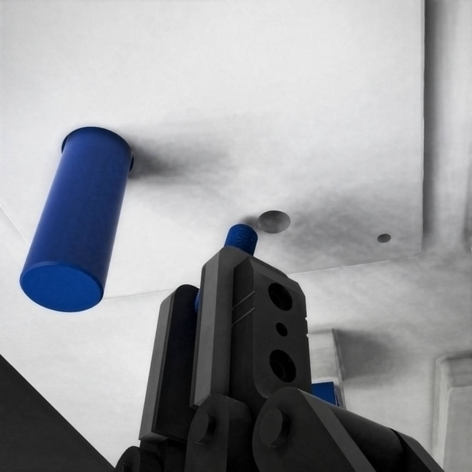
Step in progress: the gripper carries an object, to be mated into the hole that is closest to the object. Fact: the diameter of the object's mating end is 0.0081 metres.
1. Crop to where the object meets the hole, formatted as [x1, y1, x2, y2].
[180, 160, 320, 300]
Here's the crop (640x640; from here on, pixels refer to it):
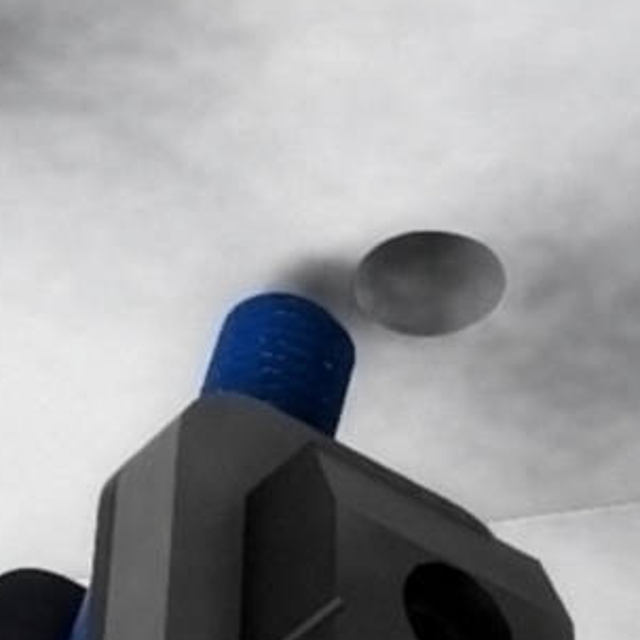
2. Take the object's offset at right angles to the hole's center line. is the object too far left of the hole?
yes
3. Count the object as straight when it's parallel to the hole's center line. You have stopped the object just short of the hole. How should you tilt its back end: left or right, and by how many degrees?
Right, 10°
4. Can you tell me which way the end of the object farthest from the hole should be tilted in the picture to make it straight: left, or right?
Right
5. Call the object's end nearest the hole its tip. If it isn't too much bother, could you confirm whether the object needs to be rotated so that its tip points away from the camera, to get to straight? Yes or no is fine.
No
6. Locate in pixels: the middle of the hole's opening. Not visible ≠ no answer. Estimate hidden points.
[429, 285]
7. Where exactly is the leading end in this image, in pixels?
[288, 343]
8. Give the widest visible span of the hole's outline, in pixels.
150
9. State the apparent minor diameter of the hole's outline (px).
103
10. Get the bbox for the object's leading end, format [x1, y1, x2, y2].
[220, 288, 356, 397]
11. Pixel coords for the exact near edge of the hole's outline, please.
[429, 232]
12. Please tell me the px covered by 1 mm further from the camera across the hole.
11.7
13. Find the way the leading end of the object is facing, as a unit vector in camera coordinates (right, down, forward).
[0.19, -0.62, 0.76]
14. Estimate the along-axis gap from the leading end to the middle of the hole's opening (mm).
4.7
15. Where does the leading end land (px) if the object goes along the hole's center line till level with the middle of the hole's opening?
[288, 285]
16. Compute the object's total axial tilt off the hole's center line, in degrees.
13
